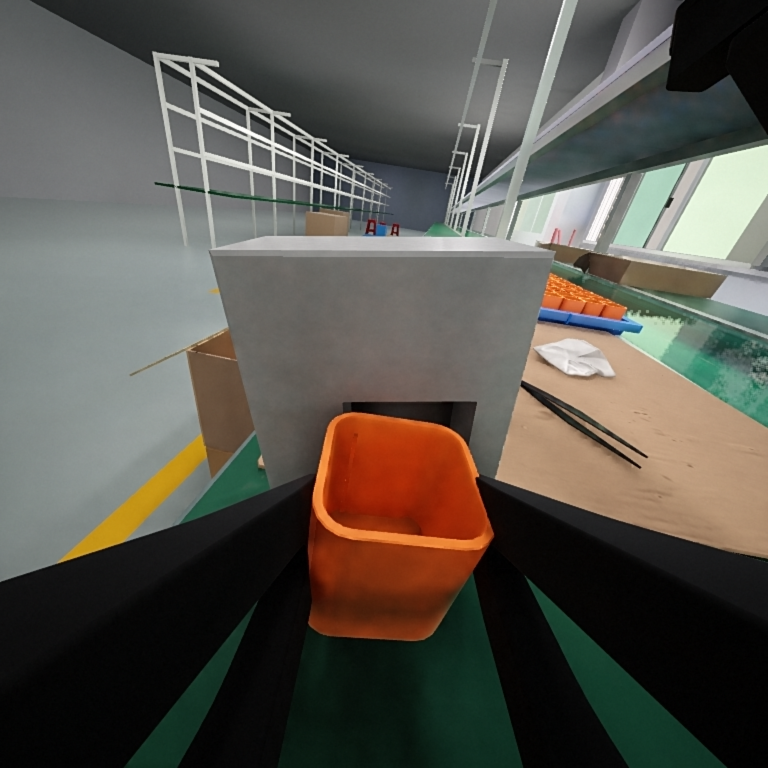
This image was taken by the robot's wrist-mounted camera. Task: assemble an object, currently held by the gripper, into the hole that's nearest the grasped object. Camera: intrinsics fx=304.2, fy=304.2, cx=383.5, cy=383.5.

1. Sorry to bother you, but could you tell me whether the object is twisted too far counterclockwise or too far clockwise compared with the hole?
Clockwise
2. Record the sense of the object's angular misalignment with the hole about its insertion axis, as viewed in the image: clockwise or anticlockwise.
clockwise
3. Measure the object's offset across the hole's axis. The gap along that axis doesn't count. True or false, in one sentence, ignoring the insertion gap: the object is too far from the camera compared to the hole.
True, it is too far from the camera.
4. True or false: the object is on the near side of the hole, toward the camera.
False
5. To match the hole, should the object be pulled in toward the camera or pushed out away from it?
Pulled in
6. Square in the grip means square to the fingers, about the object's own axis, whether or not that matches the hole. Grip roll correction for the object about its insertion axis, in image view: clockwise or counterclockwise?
counterclockwise
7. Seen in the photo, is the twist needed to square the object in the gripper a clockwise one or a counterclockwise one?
It's a counterclockwise twist.
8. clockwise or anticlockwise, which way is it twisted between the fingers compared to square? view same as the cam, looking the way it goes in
clockwise
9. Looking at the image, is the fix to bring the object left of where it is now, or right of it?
The fix is to bring it right.
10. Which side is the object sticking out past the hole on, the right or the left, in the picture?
left
